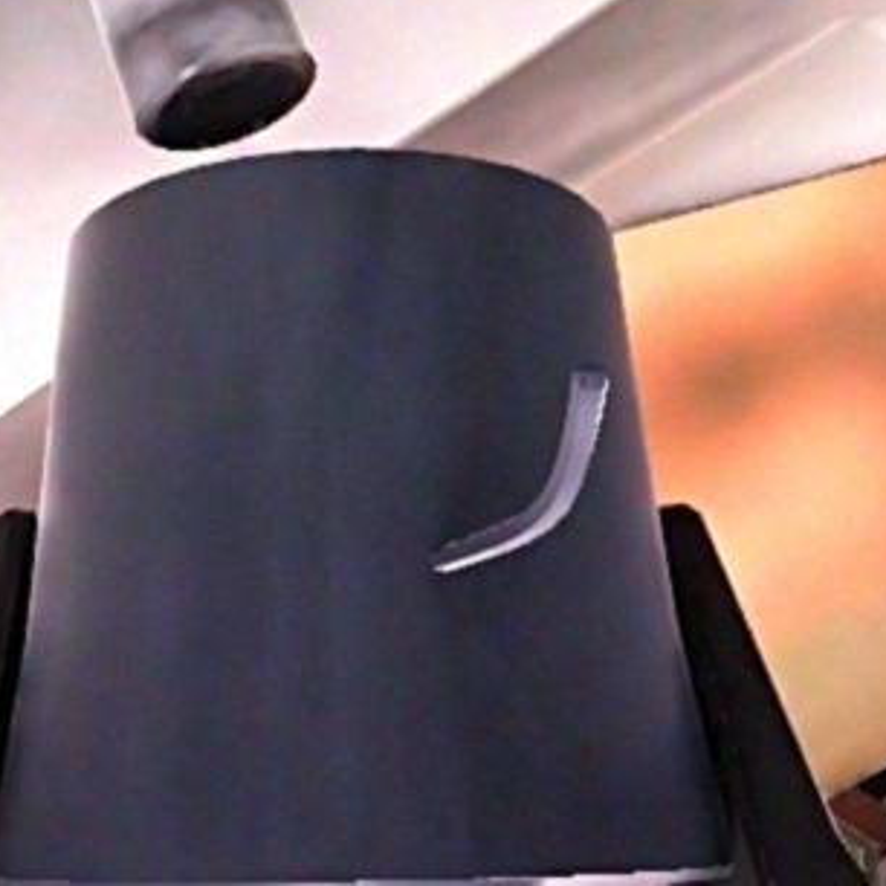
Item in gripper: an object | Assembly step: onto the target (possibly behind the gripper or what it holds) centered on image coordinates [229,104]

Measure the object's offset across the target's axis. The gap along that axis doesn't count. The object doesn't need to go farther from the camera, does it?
No, it doesn't.
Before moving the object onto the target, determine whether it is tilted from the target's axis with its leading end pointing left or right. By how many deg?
right, 19°
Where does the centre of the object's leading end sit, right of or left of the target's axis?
right
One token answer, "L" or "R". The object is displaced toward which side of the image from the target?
R
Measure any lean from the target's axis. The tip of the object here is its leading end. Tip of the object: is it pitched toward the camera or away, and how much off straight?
Away, 4°
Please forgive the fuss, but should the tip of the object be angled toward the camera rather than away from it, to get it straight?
Yes
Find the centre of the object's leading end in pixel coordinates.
(338, 265)
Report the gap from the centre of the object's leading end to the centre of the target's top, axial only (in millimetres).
14 mm
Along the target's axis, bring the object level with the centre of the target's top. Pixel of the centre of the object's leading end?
(289, 142)
